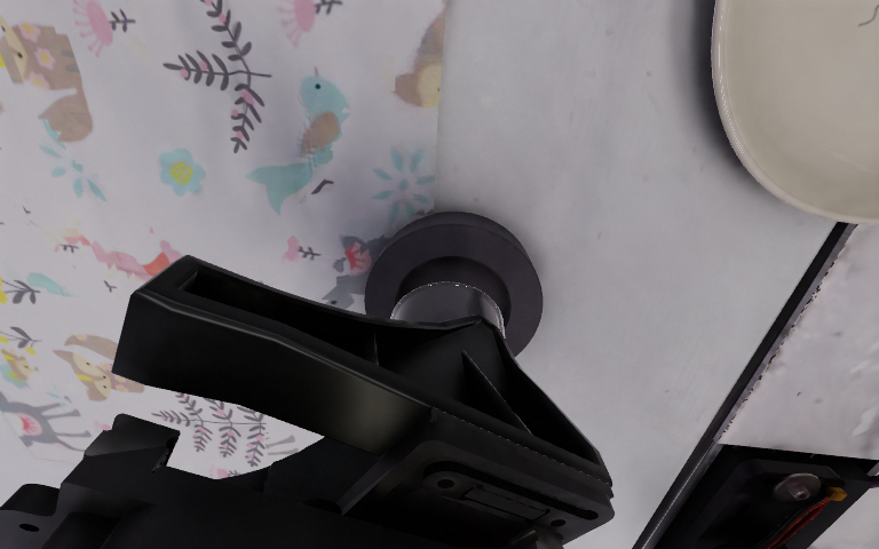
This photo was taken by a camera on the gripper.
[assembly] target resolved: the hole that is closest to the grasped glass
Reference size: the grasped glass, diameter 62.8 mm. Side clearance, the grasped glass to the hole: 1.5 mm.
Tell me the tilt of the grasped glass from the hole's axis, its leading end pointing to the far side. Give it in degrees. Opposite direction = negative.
-7
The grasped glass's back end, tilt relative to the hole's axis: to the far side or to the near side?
Far side
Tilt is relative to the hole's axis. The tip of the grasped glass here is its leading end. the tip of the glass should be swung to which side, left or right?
right
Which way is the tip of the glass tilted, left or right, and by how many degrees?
Left, 2 degrees
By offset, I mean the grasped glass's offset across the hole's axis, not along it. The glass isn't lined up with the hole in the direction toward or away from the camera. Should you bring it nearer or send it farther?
Nearer
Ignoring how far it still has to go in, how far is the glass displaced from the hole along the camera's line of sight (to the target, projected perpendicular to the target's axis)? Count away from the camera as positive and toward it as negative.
+8 mm
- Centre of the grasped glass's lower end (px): (446, 327)
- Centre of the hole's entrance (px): (452, 309)
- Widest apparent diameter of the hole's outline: 116 px
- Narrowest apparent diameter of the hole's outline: 99 px
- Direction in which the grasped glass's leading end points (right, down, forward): [0.02, -0.54, 0.84]
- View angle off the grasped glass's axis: 42 degrees
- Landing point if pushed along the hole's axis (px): (446, 320)
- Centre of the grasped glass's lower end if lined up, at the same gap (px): (452, 316)
